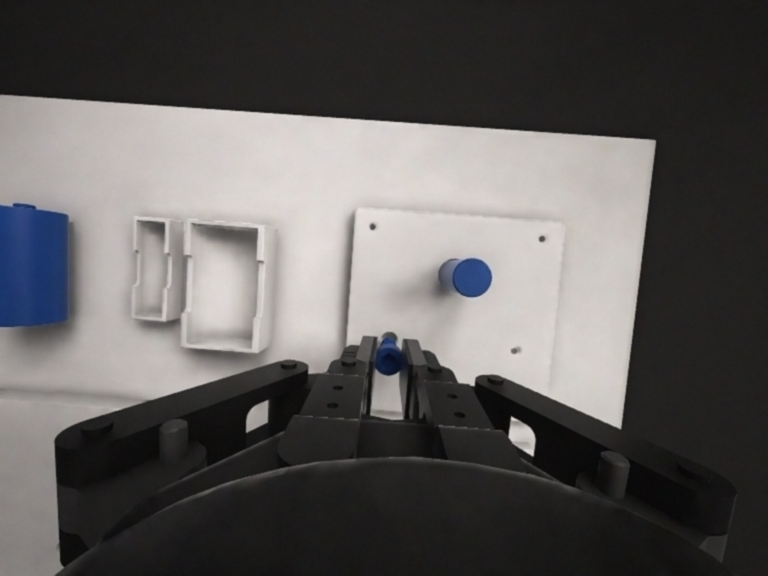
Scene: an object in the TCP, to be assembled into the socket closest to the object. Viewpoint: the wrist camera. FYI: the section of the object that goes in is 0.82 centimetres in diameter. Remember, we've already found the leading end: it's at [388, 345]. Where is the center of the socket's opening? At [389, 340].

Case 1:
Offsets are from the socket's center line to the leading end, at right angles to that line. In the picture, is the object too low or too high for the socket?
It's too low in the picture.
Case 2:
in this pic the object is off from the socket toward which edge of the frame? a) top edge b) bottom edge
b
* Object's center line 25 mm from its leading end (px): [388, 359]
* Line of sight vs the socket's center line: 12°
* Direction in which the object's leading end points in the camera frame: [0.01, -0.09, 1.00]
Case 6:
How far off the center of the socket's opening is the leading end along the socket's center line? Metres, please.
Hard to tell when looking along the axis: probably 0.0000 to 0.0090 m. A look from the side would settle it.
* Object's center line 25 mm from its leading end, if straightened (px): [388, 358]
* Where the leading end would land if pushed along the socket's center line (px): [388, 343]
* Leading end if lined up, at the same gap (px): [389, 342]
